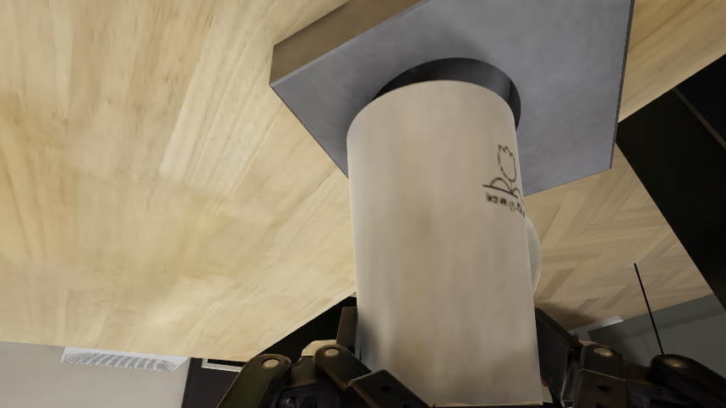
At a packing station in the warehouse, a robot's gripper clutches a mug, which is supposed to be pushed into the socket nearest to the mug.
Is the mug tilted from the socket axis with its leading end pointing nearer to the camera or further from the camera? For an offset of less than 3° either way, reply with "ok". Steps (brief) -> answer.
Leading end at [427, 140]
50 mm back along its center line: [435, 229]
If it were straight, that would be at [444, 218]
The difference has a component of 11.0 px further from the camera
At about 1.19 px/mm, that's 11.0 / 1.19 = 9.2 mm
Its tail end leans asin(9.2 / 50) = 11° that way, so its leading end points nearer to the camera
Final answer: Nearer
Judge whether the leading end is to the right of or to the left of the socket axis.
Left
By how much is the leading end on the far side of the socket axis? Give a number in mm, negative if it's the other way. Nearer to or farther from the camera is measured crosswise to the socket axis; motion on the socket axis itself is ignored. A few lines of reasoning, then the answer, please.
Leading end at [427, 140], socket at [438, 134]
Gap along the axis ≈ 10.6 mm
Pushed straight in, it lands at [424, 126]
Its miss has a component of 11.6 px nearer to the camera
Scale that way ≈ 1.4 px/mm
Offset = 11.6 / 1.4 = 8.3 mm
Final answer: -8.3
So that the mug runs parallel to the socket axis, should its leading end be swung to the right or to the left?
Left
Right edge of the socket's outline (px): [521, 110]
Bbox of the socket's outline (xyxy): [359, 57, 520, 187]
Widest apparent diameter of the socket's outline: 167 px
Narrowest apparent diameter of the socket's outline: 122 px
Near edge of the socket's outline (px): [422, 63]
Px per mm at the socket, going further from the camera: 1.4
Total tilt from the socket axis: 13°
